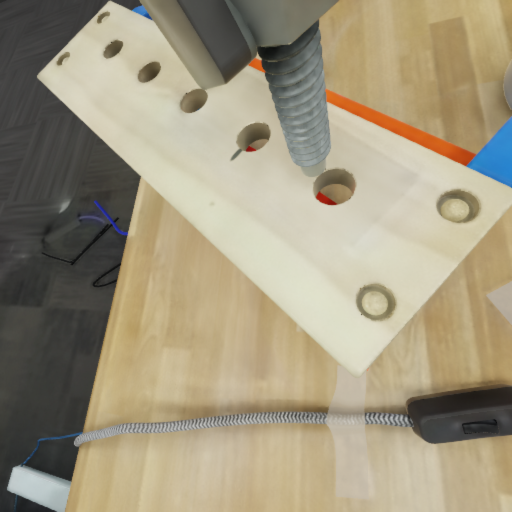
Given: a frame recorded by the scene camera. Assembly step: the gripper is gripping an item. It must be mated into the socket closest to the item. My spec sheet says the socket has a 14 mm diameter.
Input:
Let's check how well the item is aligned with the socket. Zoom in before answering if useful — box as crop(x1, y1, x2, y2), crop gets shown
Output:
crop(220, 50, 410, 240)
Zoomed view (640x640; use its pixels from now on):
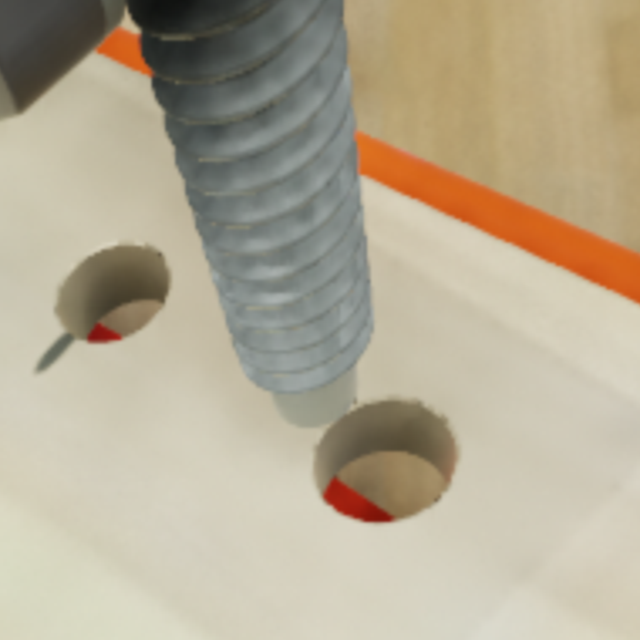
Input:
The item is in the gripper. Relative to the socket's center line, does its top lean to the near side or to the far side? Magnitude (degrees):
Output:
Far side, 2 deg
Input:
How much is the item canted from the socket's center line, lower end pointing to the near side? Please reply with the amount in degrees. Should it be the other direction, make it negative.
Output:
2
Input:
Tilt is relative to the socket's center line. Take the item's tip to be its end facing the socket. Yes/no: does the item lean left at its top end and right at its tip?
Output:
yes
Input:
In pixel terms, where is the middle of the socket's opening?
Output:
(383, 458)
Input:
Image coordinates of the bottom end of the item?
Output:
(315, 395)
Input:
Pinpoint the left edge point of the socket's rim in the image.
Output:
(312, 468)
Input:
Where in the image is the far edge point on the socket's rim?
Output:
(378, 399)
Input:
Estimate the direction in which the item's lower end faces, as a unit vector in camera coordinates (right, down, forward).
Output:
[0.32, 0.31, 0.89]
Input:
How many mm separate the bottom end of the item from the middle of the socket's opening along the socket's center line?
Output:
13.9 mm
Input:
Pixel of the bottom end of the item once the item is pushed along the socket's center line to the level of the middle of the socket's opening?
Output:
(326, 475)
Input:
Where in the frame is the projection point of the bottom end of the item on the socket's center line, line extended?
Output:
(382, 374)
